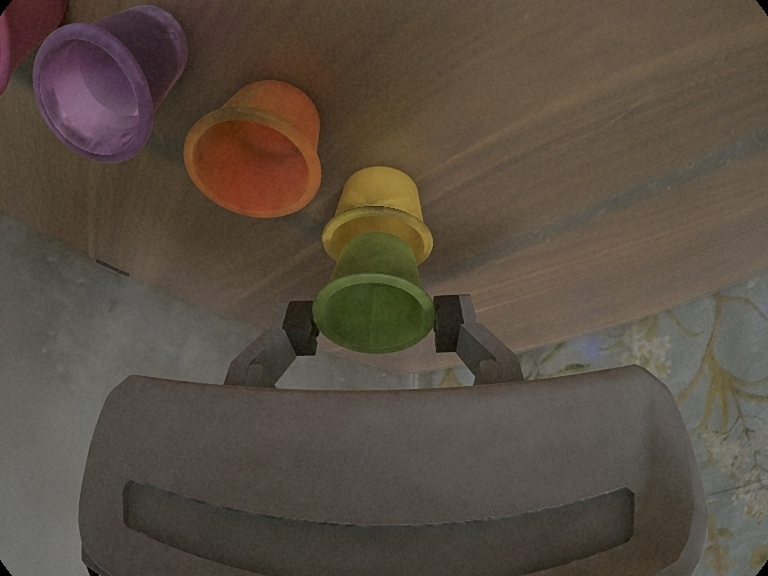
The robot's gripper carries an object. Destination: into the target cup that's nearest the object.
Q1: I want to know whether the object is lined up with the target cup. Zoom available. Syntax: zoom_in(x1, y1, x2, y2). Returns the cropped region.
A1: zoom_in(280, 150, 500, 370)
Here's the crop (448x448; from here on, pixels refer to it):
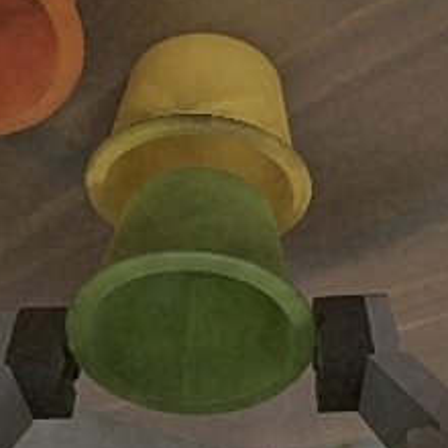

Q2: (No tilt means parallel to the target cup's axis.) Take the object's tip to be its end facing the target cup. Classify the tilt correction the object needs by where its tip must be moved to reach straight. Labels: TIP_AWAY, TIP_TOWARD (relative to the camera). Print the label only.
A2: TIP_TOWARD

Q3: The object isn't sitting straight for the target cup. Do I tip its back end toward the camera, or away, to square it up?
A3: Away
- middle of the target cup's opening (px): (197, 198)
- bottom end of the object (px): (198, 226)
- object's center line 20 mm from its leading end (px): (194, 285)
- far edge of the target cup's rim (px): (194, 247)
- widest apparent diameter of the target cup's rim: 191 px
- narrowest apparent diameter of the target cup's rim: 110 px
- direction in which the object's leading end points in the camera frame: [0.02, -0.70, 0.72]
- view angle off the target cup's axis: 55 deg
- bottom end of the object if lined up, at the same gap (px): (195, 227)
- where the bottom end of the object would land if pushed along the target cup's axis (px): (200, 197)
